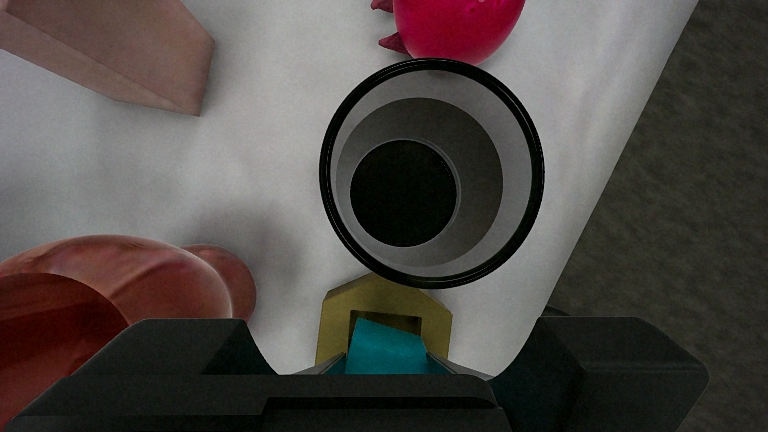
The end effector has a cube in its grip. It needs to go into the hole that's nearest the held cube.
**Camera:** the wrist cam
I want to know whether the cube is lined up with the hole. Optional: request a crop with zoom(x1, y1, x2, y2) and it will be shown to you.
zoom(270, 270, 430, 430)
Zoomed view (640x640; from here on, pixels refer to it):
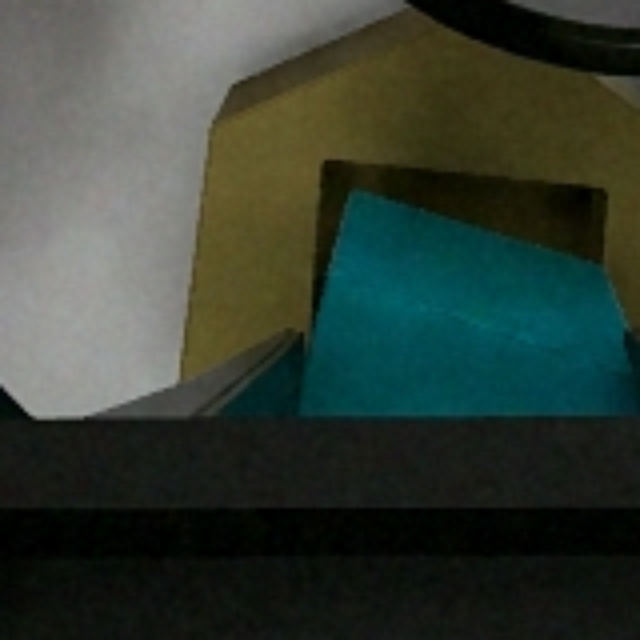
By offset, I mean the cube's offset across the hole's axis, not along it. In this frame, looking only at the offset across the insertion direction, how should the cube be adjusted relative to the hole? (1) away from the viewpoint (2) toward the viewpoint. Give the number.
2
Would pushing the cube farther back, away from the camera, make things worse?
Yes
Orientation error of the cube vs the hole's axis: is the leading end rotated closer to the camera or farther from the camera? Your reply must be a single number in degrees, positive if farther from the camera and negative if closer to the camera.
4
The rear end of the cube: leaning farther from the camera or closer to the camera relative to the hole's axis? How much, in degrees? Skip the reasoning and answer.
Closer, 4 degrees
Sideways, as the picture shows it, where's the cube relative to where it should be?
Too far left
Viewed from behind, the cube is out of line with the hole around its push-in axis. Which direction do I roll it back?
Counterclockwise
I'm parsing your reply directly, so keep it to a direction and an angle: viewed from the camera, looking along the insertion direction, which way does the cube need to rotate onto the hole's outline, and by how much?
counterclockwise 11°
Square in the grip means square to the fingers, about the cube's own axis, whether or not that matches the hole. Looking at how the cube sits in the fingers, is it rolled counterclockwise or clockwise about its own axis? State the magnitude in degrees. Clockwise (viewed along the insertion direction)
Clockwise, 18 degrees
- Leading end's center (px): (448, 346)
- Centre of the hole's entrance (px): (456, 306)
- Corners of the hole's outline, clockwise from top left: (323, 158), (619, 188), (587, 451), (290, 426)
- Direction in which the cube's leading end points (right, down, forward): [-0.04, 0.08, 1.00]
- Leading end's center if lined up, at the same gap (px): (457, 316)
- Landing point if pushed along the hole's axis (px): (447, 335)
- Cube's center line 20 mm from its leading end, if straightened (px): (455, 420)
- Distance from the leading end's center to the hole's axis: 5.0 mm
